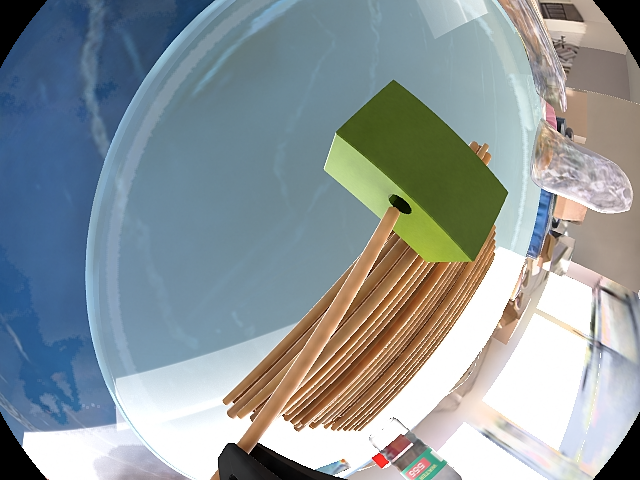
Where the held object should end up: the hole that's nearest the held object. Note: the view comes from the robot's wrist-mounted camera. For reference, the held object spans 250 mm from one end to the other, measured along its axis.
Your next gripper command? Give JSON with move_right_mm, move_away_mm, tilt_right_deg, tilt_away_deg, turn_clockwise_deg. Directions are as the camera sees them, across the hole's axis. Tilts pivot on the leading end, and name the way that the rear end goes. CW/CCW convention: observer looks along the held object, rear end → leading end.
{"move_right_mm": 0.3, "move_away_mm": -0.3, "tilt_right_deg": -9, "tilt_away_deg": -1, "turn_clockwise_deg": 0}

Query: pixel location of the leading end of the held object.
[395, 209]

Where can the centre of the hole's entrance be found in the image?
[399, 204]

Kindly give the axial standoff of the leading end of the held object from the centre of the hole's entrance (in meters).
0.003 m

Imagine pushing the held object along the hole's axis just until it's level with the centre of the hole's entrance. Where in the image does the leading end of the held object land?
[398, 204]

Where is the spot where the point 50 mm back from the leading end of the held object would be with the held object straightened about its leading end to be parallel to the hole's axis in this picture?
[310, 312]
